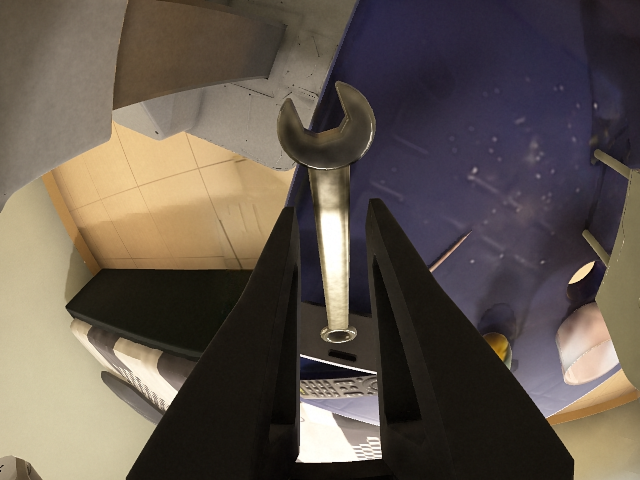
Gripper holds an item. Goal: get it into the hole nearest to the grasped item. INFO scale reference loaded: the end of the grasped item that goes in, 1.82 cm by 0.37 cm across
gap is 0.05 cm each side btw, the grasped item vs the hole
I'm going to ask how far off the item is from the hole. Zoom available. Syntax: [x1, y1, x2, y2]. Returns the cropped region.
[290, 270, 400, 380]
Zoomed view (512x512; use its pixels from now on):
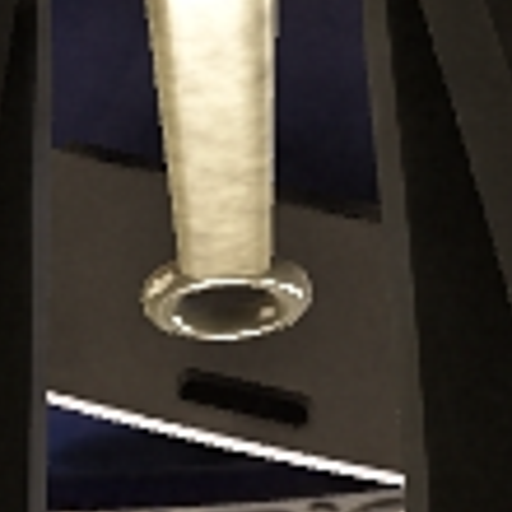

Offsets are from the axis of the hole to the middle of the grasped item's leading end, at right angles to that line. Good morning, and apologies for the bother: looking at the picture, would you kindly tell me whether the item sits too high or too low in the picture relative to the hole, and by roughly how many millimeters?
Too high, by 4.8 mm

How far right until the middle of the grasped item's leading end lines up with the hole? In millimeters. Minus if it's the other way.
2.0

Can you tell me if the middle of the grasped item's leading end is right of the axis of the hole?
No

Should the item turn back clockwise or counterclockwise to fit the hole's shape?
clockwise

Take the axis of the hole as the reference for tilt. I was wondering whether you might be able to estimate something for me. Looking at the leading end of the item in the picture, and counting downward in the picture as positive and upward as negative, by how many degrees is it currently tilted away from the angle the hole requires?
+14°

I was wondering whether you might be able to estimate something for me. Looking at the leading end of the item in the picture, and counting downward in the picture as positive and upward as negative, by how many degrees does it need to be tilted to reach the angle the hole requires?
-14°

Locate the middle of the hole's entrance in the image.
(244, 397)

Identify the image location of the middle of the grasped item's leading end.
(228, 329)

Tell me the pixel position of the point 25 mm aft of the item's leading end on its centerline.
(223, 228)

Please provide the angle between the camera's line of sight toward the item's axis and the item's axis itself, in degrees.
23°

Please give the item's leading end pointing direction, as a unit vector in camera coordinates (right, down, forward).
[0.08, 0.69, 0.72]

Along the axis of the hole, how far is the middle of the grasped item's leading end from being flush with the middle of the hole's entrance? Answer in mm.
Can't tell exactly when looking along the axis: about 15 to 34 mm. A side view would help.

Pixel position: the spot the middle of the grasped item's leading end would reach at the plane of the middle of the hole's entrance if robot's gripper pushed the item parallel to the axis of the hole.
(228, 363)

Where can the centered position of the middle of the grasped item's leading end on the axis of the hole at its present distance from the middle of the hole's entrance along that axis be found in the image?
(247, 370)
